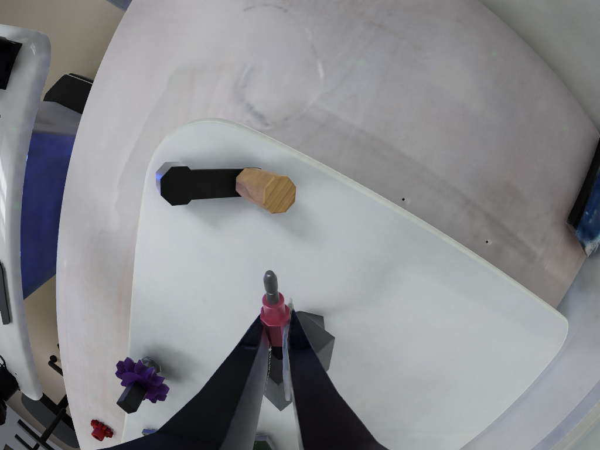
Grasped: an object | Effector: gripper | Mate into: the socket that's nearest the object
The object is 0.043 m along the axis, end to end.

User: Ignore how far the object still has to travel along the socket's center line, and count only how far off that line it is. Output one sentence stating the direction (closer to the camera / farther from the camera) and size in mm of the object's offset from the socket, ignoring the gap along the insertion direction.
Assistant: The object is 2.6 mm closer to the camera.
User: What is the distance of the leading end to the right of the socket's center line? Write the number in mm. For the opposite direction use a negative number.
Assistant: -2.3
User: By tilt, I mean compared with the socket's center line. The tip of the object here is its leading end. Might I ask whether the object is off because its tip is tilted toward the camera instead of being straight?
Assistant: No
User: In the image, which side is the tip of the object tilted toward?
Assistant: Right
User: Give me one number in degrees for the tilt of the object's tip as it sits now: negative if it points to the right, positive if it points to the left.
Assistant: -2°
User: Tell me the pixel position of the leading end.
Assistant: (278, 335)
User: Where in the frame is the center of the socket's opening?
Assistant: (284, 348)
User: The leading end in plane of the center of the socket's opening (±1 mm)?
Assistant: no
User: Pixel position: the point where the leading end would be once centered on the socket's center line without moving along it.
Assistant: (283, 330)
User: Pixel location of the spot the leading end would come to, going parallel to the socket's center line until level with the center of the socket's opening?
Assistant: (279, 353)
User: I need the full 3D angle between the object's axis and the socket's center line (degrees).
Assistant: 11 deg
